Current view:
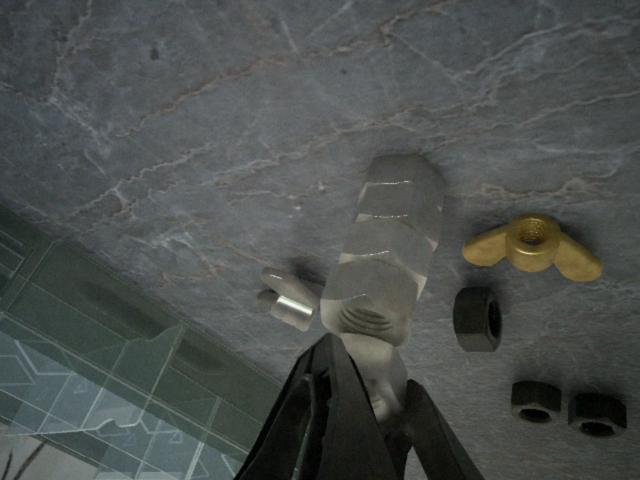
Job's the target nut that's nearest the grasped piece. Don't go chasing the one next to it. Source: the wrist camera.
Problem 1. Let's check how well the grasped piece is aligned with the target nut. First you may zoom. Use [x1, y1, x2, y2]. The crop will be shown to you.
[290, 240, 470, 420]
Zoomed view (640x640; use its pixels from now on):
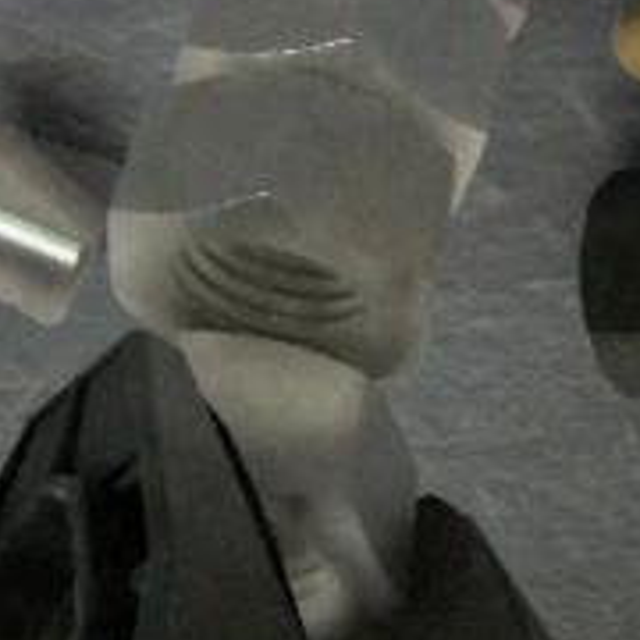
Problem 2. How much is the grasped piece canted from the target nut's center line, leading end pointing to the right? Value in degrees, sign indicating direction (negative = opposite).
-4.0
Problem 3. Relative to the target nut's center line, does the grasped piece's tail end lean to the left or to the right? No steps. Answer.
right
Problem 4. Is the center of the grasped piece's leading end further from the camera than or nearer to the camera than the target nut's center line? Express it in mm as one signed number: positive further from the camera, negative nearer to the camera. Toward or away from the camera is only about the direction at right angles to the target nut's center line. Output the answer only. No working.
11
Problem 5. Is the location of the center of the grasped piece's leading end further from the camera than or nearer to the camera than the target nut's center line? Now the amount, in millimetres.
further, 11 mm
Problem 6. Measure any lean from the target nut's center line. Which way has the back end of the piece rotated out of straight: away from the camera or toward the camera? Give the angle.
Toward the camera, 7.9°
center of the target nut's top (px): [264, 308]
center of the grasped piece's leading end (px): [248, 422]
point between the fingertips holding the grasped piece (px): [247, 476]
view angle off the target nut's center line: 61.8 degrees
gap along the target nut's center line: 4 mm
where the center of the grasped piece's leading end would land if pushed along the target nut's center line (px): [259, 380]
